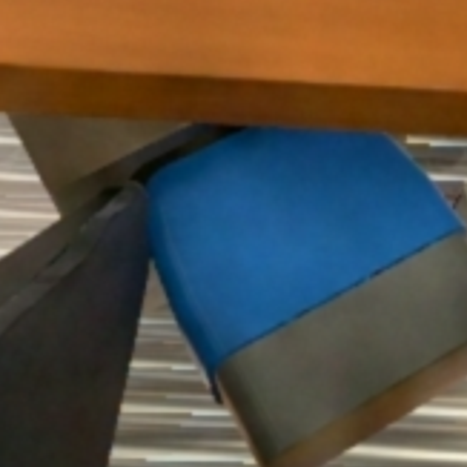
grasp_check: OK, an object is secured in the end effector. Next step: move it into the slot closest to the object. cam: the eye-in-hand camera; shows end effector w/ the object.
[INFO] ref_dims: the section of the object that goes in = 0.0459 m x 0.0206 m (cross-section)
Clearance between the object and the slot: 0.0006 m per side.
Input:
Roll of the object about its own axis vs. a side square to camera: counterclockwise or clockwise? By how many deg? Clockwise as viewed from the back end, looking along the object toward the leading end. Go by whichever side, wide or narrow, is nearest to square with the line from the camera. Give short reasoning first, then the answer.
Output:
Across its leading end, its midline runs from (145, 201) to (330, 112)
Square to the camera, that would run from (151, 212) to (328, 101)
So it's rolled about 12° clockwise
So: 12° clockwise
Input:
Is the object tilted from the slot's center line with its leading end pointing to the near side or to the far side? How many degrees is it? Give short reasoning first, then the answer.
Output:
If it were straight, the object would be seen about 68° from end-on
It's seen about 59° from end-on
Its back end leans 68 - 59 = 9° to the near side, so its leading end points to the far side
So: 9° to the far side
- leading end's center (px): (240, 156)
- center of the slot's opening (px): (254, 136)
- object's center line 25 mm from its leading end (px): (311, 266)
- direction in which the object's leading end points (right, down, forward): [-0.51, -0.72, 0.48]
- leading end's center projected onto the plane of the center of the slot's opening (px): (236, 148)
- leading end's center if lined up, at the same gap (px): (259, 144)
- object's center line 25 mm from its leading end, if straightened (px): (314, 273)
